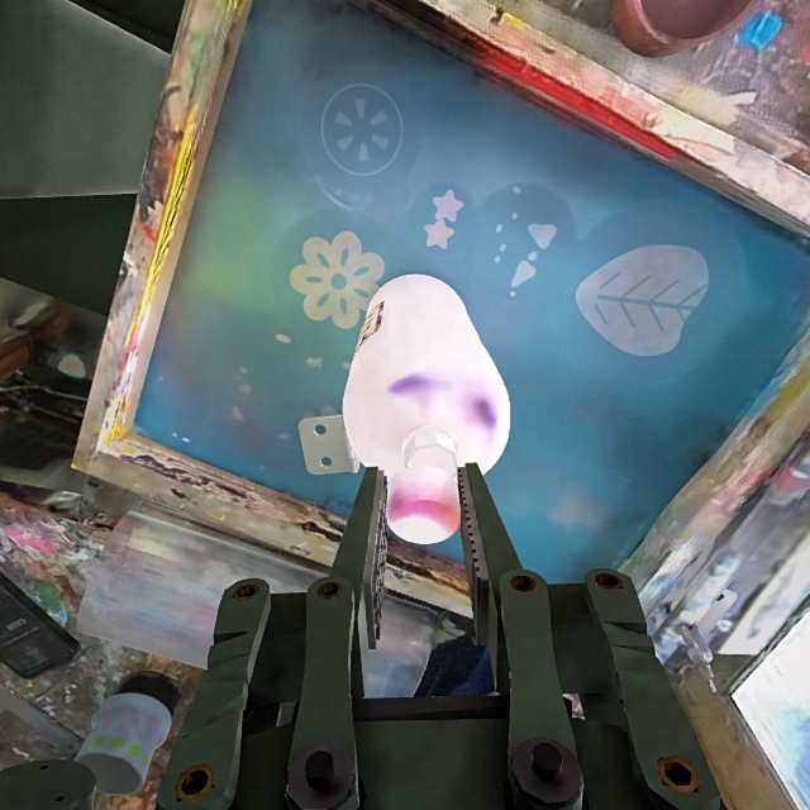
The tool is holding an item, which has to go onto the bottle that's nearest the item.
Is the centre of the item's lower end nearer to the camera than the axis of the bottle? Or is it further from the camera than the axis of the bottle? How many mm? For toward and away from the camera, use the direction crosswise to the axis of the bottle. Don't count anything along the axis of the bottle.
3.0 mm further
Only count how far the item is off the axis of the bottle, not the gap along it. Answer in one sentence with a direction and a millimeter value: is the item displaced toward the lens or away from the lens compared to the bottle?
It is displaced 3.0 mm away from the lens.
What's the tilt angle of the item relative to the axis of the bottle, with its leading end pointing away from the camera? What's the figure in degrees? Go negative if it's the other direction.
-14
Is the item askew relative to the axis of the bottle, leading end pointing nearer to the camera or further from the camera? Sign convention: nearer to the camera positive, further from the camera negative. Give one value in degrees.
14
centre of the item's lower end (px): (422, 490)
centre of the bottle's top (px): (431, 467)
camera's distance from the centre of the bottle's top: 21.5 cm
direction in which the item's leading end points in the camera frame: [0.00, -0.59, 0.80]
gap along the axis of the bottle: 12.3 mm
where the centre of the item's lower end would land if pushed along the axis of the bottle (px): (421, 474)
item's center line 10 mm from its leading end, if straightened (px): (423, 505)
